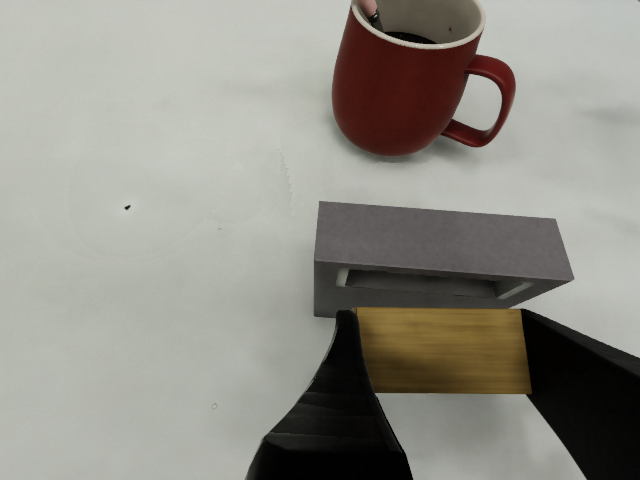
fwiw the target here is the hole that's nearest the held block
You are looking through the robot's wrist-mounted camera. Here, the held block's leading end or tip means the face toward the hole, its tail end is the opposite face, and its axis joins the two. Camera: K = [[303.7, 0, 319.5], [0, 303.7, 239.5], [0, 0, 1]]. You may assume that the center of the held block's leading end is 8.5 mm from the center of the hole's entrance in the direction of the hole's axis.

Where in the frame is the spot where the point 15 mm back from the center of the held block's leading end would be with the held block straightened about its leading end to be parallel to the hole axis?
[435, 350]

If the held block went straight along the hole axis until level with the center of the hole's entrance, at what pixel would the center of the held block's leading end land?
[429, 286]

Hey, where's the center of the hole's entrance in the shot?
[427, 284]

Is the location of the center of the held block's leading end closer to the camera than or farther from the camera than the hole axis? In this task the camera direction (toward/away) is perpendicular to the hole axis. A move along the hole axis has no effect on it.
farther

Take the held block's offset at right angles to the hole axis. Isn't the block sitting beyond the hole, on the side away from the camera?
Yes

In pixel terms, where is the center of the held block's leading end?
[431, 308]

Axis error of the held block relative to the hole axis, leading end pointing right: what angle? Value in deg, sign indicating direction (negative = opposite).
+1

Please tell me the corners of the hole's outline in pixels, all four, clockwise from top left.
[349, 269], [524, 283], [496, 297], [344, 285]

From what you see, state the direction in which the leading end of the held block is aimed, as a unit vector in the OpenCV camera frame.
[0.01, -0.97, 0.23]

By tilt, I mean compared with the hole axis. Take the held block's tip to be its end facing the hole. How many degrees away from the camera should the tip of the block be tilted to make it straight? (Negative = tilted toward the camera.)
14°

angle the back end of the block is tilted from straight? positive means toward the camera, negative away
-14°

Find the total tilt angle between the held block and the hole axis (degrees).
14
